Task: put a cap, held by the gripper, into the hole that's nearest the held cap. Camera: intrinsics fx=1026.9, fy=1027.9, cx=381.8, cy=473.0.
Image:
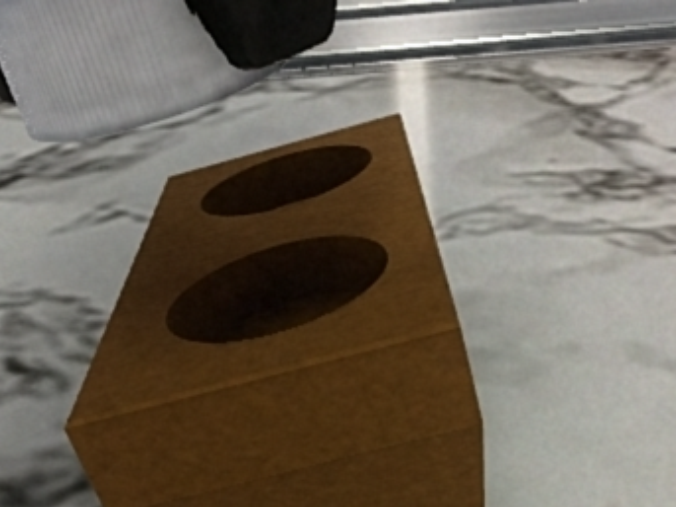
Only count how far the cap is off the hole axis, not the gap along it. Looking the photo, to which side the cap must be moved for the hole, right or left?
Right

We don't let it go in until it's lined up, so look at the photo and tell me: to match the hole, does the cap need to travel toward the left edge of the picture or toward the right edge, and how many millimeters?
Toward the right edge, 6 mm

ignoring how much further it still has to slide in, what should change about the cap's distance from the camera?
make it farther

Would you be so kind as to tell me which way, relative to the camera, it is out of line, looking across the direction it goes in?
Toward the camera
